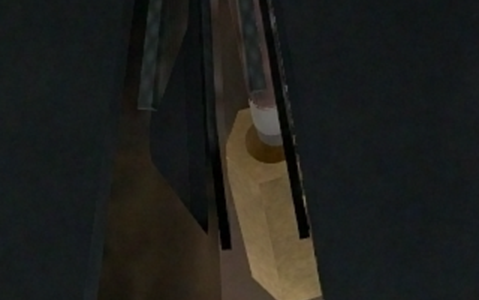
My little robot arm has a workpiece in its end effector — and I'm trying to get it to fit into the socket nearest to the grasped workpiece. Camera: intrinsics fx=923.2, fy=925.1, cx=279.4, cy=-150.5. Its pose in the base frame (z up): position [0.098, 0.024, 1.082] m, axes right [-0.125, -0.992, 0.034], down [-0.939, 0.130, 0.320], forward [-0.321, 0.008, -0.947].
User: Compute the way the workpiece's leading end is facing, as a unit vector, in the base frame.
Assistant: [-0.89, 0.02, -0.45]

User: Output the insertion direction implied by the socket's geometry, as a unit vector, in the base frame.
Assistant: [-0.95, 0.00, -0.31]

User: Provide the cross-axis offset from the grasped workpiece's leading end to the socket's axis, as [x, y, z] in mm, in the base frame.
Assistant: [0.1, 0.7, -0.2]

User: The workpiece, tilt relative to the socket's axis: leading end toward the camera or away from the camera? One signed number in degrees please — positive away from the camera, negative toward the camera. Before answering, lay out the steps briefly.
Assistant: If it were straight, the workpiece would be seen about 36° from end-on
It's seen about 28° from end-on
Its back end leans 36 - 28 = 8° toward the camera, so its leading end points away from the camera
Final answer: 8
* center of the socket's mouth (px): (273, 138)
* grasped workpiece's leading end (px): (275, 131)
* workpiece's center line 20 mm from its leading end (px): (266, 77)
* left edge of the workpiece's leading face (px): (257, 134)
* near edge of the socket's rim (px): (277, 163)
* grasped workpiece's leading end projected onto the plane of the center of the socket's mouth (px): (276, 139)
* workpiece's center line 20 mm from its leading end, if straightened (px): (263, 63)
